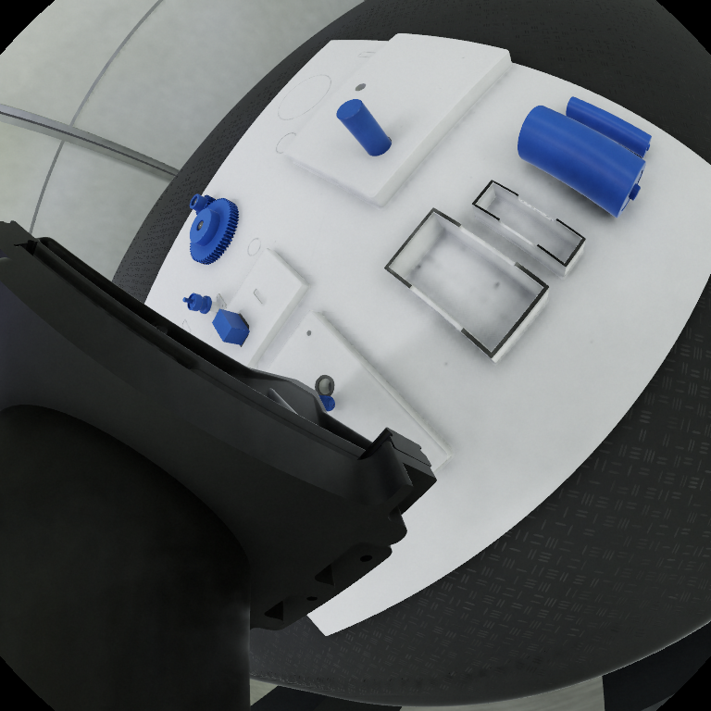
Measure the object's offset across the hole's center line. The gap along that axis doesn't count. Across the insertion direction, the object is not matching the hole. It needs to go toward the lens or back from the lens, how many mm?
Back from the lens, 4.5 mm.

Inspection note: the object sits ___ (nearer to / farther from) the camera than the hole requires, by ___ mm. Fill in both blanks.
Nearer to, 4.5 mm

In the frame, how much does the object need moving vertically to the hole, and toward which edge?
9.1 mm, toward the top edge

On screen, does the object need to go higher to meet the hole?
Yes

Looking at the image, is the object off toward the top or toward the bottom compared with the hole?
It's off toward the bottom of the image.
